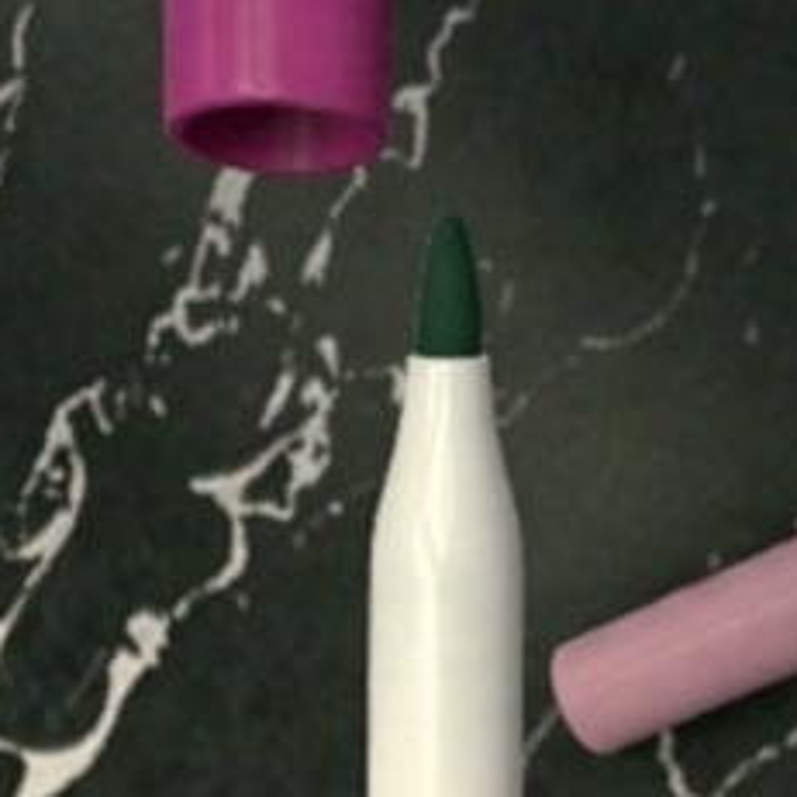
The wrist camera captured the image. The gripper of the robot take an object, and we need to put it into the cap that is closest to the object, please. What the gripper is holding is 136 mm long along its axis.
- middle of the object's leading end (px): (449, 213)
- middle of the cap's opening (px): (277, 139)
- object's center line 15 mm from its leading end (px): (447, 519)
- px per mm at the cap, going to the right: 20.8
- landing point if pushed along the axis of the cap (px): (450, 169)
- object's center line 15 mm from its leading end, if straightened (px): (444, 518)
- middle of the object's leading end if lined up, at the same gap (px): (276, 185)

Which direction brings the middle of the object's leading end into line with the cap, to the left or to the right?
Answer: left

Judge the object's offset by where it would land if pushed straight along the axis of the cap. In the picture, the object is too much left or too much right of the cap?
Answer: Too much right

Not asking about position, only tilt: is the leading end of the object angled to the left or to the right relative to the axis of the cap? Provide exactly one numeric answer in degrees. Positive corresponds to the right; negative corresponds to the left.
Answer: -1

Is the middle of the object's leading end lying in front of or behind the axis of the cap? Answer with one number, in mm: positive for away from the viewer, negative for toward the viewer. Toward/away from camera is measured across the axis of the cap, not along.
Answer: 3.4

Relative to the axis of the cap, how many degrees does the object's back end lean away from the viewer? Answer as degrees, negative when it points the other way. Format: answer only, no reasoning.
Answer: 19

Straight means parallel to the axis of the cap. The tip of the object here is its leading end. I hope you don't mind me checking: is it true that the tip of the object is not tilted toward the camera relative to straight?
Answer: No
